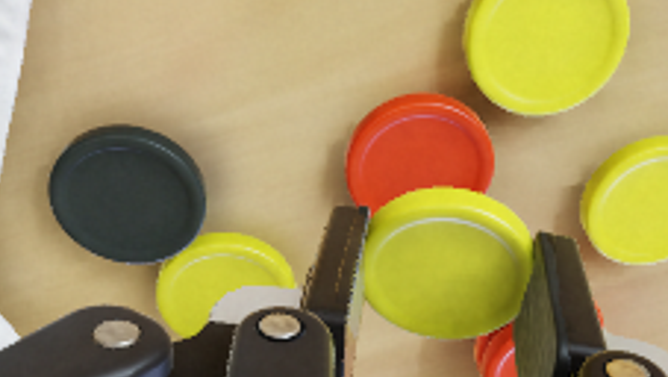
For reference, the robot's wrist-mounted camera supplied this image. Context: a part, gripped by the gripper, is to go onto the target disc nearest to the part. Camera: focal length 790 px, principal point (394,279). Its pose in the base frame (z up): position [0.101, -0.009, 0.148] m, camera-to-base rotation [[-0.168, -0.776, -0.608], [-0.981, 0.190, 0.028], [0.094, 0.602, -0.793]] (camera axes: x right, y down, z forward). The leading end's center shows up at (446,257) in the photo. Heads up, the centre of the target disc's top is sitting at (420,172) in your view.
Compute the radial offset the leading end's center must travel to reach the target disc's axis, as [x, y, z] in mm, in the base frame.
[-0.1, 0.8, 0.0]

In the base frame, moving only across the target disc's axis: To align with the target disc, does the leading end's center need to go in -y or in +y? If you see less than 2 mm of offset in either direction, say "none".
none

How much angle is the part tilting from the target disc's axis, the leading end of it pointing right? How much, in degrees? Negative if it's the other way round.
+12

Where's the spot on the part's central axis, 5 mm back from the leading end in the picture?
(444,276)

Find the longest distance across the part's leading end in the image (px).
178

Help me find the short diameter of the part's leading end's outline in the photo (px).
135

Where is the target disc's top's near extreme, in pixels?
(403,105)

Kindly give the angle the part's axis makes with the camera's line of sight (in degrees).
41

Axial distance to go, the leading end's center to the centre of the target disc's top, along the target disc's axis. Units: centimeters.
3.1 cm

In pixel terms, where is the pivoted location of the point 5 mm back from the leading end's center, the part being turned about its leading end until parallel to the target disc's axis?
(450,274)

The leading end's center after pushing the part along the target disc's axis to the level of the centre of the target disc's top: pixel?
(424,171)

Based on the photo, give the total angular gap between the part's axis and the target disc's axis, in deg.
12
